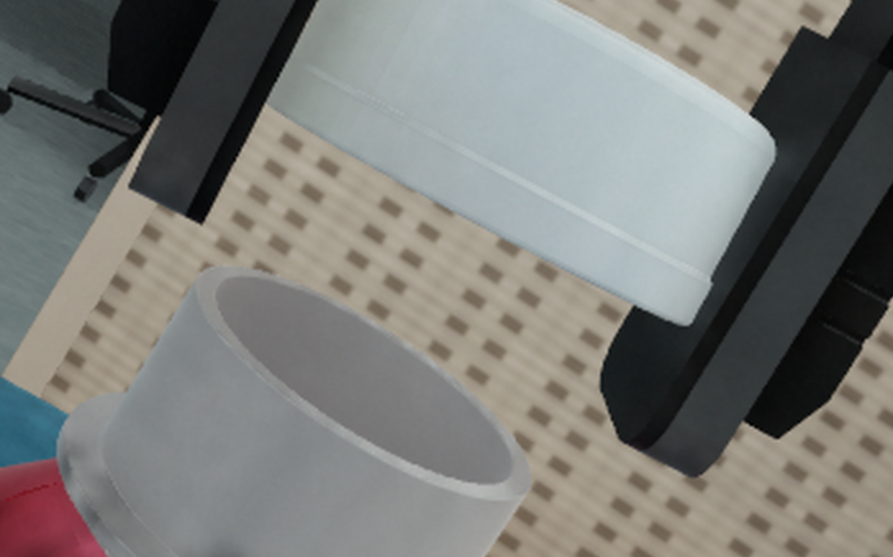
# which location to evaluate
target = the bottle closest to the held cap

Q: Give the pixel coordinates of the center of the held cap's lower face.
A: (474, 212)
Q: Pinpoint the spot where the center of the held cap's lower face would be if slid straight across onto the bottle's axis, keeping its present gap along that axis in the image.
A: (473, 211)
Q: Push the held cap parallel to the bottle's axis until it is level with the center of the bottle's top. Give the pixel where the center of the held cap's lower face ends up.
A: (368, 375)
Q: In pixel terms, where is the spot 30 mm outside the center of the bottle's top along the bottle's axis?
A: (557, 81)
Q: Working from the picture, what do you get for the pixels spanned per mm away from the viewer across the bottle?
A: 3.3
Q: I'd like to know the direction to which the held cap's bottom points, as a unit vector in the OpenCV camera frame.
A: [-0.47, 0.88, 0.04]
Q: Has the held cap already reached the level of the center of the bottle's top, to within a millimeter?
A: No
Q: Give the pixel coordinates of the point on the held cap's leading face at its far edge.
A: (480, 207)
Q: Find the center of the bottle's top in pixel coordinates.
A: (367, 374)
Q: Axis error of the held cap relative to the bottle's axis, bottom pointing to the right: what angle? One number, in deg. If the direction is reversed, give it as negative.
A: 5
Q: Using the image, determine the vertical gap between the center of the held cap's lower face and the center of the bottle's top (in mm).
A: 17.0
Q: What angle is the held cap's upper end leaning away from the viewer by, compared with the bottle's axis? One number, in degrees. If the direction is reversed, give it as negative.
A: 8
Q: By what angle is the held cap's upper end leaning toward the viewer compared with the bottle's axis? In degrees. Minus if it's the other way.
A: -8
